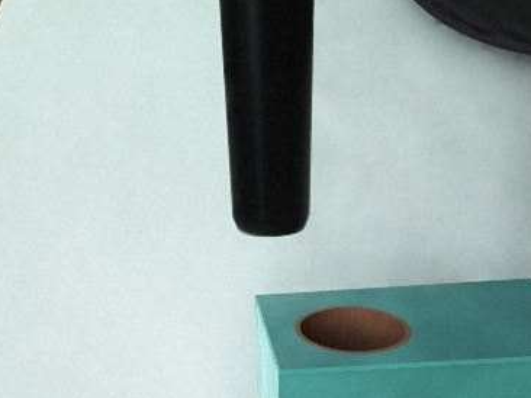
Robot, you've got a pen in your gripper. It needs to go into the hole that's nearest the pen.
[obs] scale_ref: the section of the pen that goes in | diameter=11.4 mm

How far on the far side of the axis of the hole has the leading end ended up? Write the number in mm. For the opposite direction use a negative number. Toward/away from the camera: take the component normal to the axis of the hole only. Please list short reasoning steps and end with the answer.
Leading end at (271,234), hole at (351,328)
Gap along the axis ≈ 16.8 mm
Pushed straight in, it lands at (272,338)
Its miss has a component of 13.0 px nearer to the camera
Scale that way ≈ 2.76 px/mm
Offset = 13.0 / 2.76 = 4.7 mm
=> -4.7

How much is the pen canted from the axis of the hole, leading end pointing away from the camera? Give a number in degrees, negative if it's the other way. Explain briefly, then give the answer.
If it were straight, the pen would be seen about 73° from end-on
It's seen about 74° from end-on
Its tail end leans 74 - 73 = 1° further from the camera, so its leading end points nearer to the camera
=> -1

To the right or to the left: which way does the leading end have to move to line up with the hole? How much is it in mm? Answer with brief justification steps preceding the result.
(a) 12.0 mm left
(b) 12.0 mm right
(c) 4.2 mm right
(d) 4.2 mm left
Leading end at (271,234), hole at (351,328)
Gap along the axis ≈ 16.8 mm
Pushed straight in, it lands at (272,338)
Its miss has a component of 79.2 px to the left
Scale that way ≈ 6.59 px/mm
Offset = 79.2 / 6.59 = 12.0 mm
=> b
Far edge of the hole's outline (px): (349,308)
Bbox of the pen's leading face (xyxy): [236, 225, 306, 244]
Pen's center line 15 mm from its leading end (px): (268,128)
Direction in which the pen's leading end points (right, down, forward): [0.09, 0.93, 0.36]
